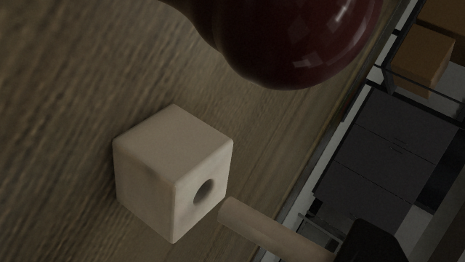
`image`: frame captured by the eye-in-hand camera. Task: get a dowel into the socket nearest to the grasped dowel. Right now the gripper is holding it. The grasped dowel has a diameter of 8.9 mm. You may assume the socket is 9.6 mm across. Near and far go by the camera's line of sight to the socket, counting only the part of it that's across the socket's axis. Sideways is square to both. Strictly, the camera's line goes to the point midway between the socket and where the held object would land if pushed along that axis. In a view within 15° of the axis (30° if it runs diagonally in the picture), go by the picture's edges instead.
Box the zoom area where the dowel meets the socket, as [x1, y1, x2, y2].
[150, 82, 330, 262]
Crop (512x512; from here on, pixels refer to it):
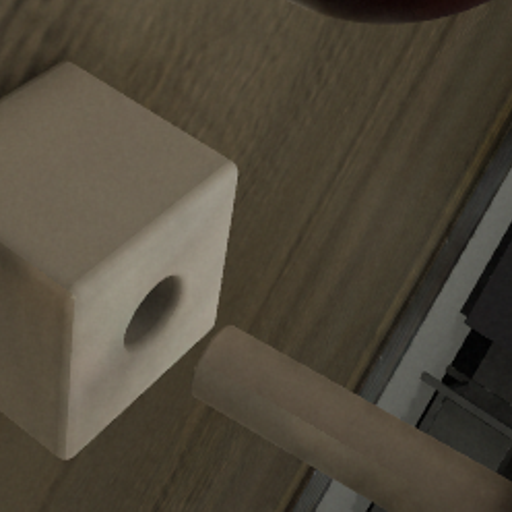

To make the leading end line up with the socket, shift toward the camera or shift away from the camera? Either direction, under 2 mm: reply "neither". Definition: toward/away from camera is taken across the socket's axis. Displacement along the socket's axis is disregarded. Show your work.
Leading end at (210, 359), socket at (156, 315)
Gap along the axis ≈ 9.8 mm
Pushed straight in, it lands at (144, 312)
Its miss has a component of 11.2 px toward the camera
Scale that way ≈ 3.28 px/mm
Offset = 11.2 / 3.28 = 3.4 mm
=> Away

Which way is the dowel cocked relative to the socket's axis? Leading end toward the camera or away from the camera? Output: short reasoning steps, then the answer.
If it were straight, the dowel would be seen about 71° from end-on
It's seen about 74° from end-on
Its tail end leans 74 - 71 = 3° away from the camera, so its leading end points toward the camera
=> Toward

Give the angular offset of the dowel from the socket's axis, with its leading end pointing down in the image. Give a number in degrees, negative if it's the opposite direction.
5

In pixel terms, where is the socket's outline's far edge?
(169, 324)

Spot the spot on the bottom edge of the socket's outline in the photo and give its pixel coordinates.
(130, 352)

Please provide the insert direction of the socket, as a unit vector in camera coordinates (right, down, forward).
[-0.79, -0.47, 0.40]

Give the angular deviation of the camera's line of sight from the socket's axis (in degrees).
68°
